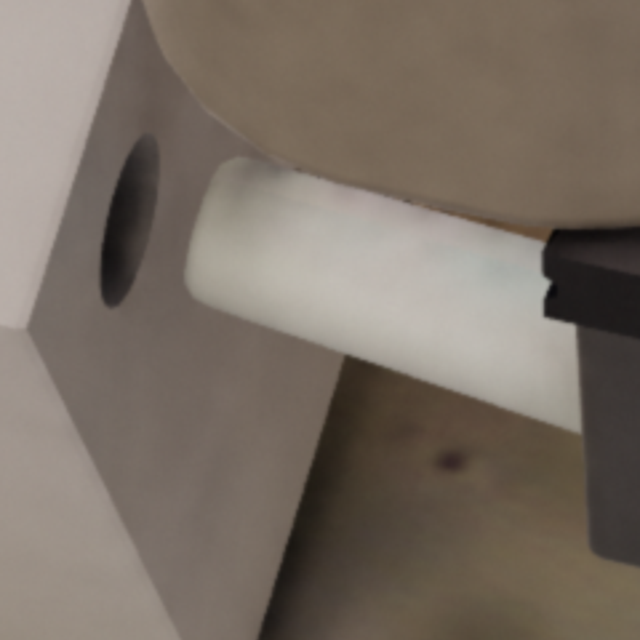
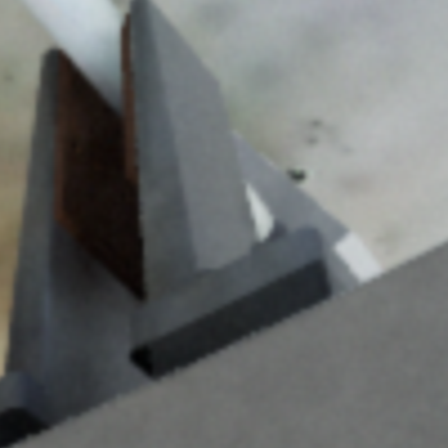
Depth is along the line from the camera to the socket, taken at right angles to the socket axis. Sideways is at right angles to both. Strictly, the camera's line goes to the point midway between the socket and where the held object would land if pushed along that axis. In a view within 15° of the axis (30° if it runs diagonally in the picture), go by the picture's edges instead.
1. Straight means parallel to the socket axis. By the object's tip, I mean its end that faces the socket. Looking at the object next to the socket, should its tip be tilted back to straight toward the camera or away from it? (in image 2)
Its tip should be tilted back away from the camera.
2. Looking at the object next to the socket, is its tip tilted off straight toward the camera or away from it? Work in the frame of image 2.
Its tip is tilted off toward the camera.
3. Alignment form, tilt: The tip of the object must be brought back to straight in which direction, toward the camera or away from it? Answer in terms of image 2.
The tip must be brought back 6° away from the camera.
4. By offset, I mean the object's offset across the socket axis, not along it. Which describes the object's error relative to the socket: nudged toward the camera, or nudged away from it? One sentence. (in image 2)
It's nudged toward the camera.
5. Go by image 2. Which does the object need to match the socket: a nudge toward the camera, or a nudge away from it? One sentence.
It needs a nudge away from the camera.
